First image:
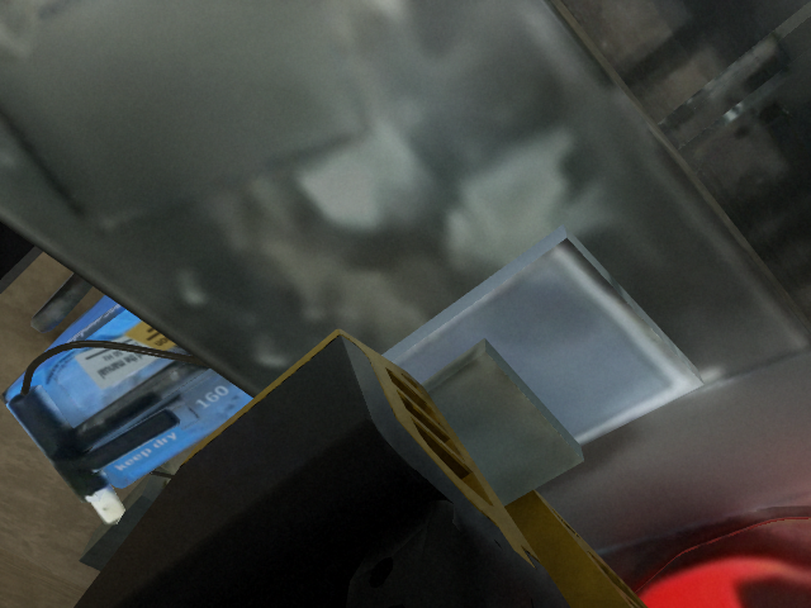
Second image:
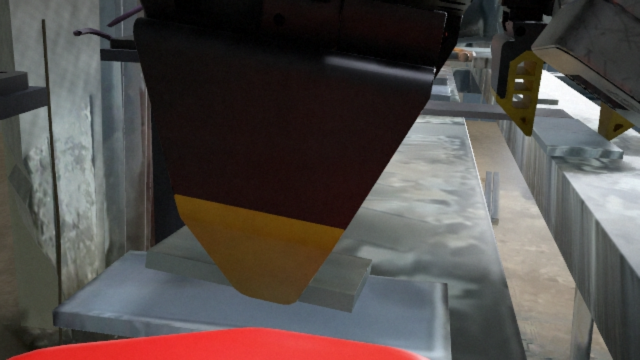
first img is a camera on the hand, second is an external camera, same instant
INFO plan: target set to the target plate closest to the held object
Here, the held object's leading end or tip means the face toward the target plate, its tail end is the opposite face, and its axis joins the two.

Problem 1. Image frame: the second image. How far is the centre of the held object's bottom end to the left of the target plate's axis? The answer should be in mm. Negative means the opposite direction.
1

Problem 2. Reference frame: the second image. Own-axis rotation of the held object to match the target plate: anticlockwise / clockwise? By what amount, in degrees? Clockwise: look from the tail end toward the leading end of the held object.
0°

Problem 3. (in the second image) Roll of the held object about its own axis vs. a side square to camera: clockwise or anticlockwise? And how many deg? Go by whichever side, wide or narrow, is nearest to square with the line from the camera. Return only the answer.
clockwise, 12°

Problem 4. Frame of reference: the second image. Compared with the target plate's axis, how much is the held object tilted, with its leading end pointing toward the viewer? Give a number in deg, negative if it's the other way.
5

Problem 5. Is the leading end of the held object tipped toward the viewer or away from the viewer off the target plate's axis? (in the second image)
toward
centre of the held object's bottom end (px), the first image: [428, 462]
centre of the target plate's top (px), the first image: [432, 437]
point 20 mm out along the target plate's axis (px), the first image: [429, 518]
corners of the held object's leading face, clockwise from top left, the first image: [282, 483], [484, 337], [586, 440], [383, 563]
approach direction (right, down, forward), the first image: [0.07, -0.59, 0.81]
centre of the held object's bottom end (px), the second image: [263, 272]
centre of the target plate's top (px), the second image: [264, 295]
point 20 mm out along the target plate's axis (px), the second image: [266, 227]
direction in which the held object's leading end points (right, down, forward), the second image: [-0.15, 0.97, 0.19]
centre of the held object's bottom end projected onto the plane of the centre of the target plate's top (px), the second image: [262, 294]
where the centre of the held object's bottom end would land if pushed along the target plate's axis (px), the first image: [429, 438]
